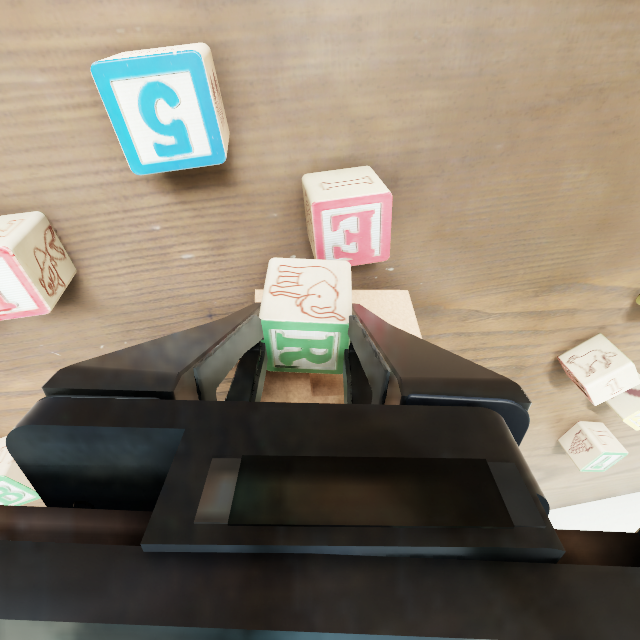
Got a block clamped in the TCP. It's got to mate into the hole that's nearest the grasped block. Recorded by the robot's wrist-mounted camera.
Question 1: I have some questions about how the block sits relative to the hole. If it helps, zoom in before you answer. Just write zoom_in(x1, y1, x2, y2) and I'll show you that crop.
zoom_in(150, 240, 400, 490)
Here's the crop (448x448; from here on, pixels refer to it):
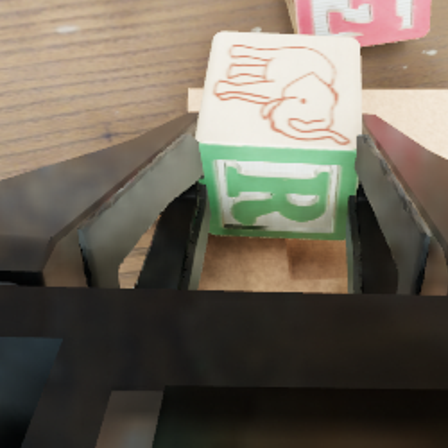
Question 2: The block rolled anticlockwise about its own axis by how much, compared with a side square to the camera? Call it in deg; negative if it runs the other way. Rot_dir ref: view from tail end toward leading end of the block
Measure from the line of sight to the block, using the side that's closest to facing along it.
-3
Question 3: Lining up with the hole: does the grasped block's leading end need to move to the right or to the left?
right
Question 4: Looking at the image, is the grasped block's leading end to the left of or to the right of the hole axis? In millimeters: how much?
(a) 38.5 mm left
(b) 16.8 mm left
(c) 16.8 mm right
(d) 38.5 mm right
b
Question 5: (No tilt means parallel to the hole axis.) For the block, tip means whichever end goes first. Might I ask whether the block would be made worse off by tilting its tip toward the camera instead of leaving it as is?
Yes
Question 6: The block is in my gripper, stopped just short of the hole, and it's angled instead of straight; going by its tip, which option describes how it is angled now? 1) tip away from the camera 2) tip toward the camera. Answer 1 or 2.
2
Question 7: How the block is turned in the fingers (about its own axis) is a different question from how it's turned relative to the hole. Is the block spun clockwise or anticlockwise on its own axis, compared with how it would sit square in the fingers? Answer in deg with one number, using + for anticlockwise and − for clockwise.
0
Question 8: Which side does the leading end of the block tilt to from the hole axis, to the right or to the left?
right
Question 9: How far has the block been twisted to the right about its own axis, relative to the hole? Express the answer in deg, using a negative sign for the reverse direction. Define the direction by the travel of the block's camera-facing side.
-9
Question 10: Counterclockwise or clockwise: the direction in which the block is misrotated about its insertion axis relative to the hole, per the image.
clockwise
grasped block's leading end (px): x=282, y=181
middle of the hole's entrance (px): x=348, y=215
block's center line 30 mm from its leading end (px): x=282, y=85
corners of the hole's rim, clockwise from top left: x=277, y=159, x=399, y=158, x=424, y=274, x=289, y=280
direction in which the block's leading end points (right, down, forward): [-0.03, 0.64, 0.77]
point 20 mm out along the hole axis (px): x=368, y=172
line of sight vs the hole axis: 30°
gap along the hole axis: 9.9 mm
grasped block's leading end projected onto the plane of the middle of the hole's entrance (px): x=276, y=202
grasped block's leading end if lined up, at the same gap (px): x=357, y=195
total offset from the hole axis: 17.1 mm
